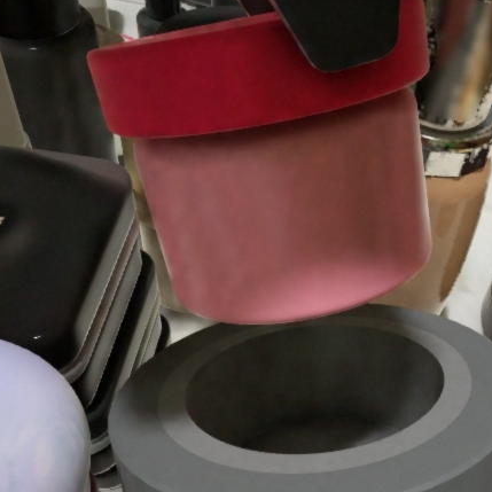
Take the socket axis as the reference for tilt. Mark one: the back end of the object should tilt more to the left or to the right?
right

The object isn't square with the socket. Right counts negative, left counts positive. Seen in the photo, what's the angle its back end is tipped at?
5°

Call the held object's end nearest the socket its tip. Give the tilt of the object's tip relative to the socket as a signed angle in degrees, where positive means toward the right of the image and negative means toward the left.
+5°

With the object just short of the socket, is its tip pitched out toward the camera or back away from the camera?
Back away from the camera
